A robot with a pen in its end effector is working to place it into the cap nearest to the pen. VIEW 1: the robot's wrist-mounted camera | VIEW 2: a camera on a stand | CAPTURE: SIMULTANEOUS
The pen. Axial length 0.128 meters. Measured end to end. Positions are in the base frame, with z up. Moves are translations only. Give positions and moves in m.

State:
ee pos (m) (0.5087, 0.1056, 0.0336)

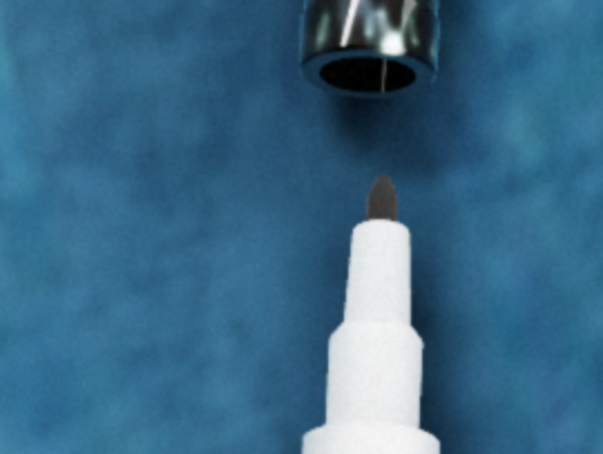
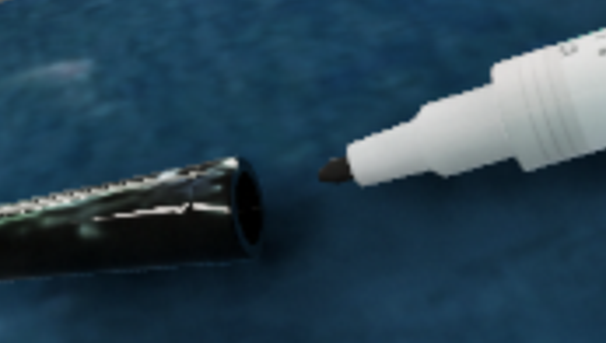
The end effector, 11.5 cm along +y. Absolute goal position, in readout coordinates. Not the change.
(0.5087, 0.2206, 0.0336)
